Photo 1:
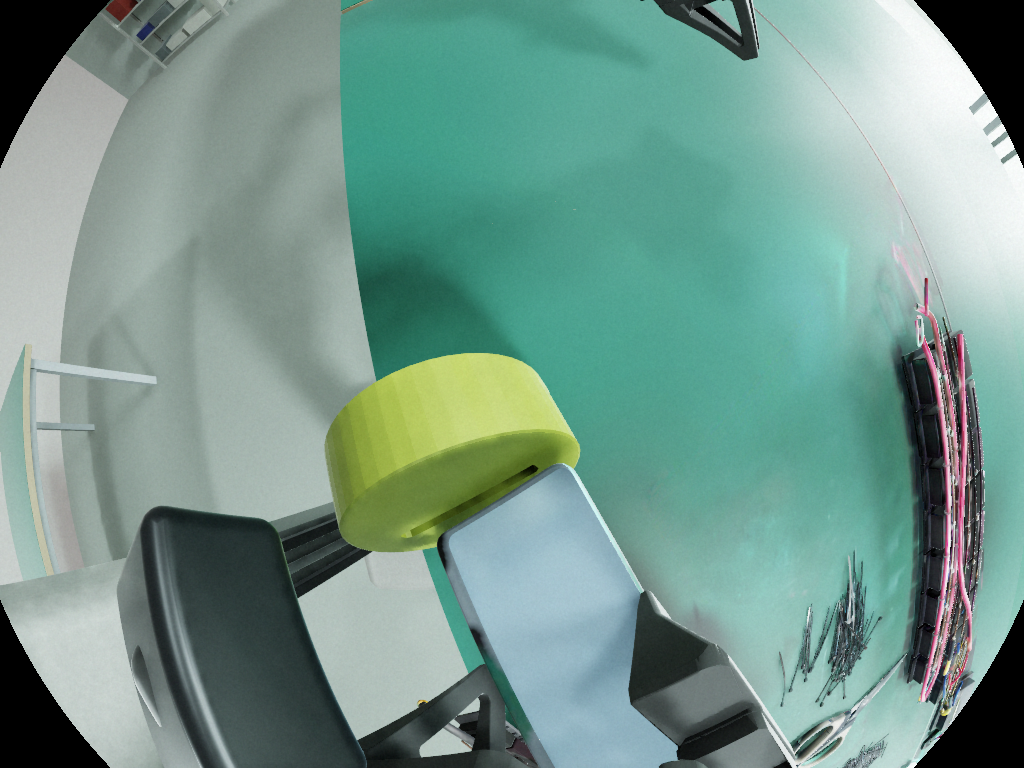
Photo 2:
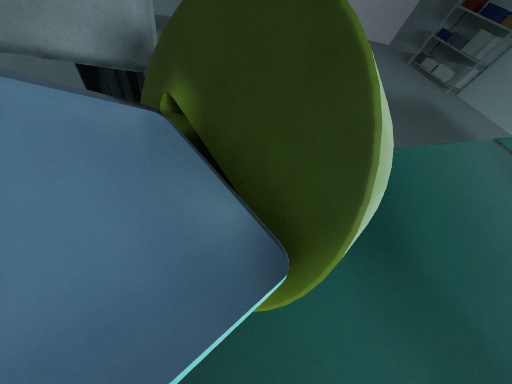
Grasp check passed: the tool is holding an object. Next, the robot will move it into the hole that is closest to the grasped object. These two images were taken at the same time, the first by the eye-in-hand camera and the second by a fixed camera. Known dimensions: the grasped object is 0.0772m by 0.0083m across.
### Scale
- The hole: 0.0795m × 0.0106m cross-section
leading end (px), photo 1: (495, 502)
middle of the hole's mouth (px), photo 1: (466, 505)
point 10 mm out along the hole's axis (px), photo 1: (473, 523)
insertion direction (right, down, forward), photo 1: [-0.39, -0.74, 0.54]
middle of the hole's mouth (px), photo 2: (199, 154)
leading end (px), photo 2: (210, 173)
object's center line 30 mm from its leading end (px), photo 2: (93, 176)
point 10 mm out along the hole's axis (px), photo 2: (176, 153)
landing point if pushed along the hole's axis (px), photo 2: (227, 173)
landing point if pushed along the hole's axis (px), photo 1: (489, 487)
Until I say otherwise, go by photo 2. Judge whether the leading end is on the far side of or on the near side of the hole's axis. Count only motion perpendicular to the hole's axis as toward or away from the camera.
near side
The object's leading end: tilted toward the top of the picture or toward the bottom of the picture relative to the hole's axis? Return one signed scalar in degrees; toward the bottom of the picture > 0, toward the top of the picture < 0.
0
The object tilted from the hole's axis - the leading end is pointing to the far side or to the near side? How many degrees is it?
far side, 1°
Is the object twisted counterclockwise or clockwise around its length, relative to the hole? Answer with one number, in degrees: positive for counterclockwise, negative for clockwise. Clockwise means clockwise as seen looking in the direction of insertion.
8
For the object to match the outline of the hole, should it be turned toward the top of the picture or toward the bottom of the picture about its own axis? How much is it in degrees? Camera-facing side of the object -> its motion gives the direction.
down, 8°
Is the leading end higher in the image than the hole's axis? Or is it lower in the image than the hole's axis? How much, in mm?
lower, 6.6 mm
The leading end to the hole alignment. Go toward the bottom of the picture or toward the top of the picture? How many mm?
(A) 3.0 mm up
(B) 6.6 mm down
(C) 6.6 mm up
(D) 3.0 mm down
C
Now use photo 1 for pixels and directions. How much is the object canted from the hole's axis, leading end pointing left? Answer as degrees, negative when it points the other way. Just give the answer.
1
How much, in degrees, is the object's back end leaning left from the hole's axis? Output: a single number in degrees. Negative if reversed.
-1
